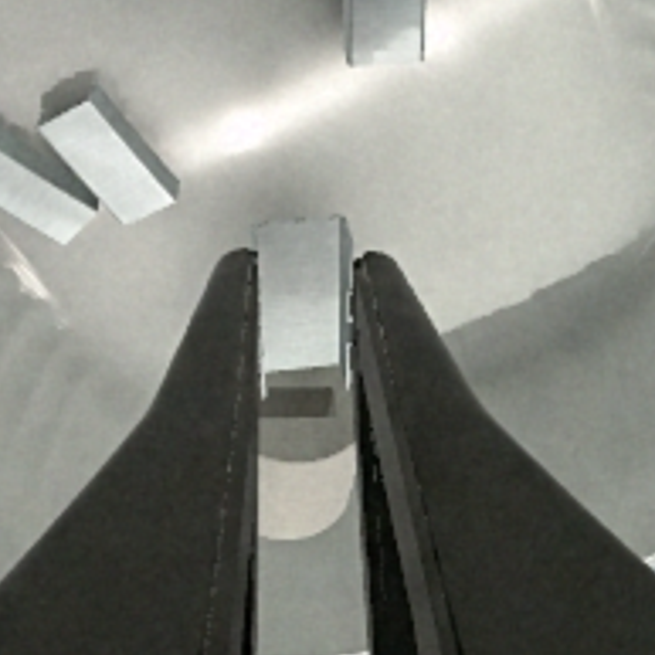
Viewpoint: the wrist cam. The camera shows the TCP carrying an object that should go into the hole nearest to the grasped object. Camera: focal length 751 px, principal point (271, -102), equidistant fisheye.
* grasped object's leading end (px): (303, 379)
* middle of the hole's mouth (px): (295, 402)
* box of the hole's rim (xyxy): [255, 387, 337, 417]
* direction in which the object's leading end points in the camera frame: [0.04, 0.98, 0.20]
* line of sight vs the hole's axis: 35°
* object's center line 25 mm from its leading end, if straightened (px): (318, 269)
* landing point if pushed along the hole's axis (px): (296, 432)
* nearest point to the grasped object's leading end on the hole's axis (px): (302, 348)
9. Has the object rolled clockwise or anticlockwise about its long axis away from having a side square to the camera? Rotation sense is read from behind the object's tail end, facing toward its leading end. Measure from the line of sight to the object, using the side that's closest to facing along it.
anticlockwise
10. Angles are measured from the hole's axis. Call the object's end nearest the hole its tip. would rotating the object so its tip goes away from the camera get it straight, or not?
yes
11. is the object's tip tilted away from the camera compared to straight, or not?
no
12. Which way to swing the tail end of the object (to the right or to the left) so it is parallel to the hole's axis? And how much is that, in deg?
right, 6°
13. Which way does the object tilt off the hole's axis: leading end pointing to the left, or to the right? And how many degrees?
right, 6°
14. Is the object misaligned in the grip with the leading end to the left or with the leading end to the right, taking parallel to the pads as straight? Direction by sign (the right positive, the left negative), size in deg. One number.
0
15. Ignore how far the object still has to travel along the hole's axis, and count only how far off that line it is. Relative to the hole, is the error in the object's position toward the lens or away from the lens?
Toward the lens
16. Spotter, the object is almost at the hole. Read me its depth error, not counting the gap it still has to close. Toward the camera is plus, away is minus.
+6.5 mm
